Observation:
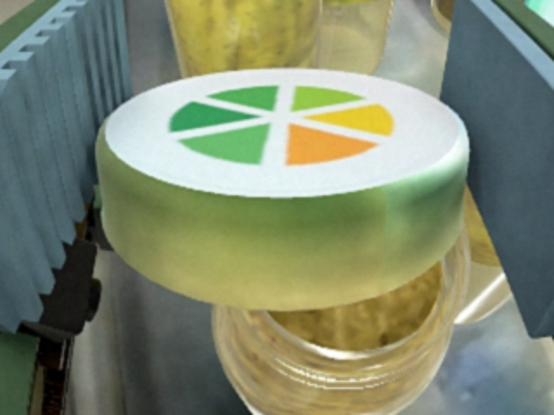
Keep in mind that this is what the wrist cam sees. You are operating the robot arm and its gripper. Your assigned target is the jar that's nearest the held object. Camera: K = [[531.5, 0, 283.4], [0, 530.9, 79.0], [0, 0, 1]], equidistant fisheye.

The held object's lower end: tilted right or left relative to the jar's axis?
right

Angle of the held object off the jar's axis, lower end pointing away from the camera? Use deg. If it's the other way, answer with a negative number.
-32.8

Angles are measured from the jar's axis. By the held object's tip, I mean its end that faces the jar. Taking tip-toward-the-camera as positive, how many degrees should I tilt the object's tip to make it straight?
-32.8 degrees

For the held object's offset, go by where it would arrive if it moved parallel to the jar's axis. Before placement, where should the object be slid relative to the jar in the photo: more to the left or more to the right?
It should be slid more to the right.

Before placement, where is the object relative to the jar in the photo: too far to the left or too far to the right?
It's too far to the left.
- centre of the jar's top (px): (352, 245)
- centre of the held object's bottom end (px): (282, 196)
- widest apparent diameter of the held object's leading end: 360 px
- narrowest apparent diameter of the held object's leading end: 183 px
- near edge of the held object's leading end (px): (232, 311)
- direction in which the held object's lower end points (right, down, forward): [0.01, 0.96, 0.28]
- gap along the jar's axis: 18.7 mm
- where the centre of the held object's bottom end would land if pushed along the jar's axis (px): (282, 245)
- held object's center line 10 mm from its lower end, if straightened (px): (282, 160)
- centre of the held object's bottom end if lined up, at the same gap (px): (366, 196)
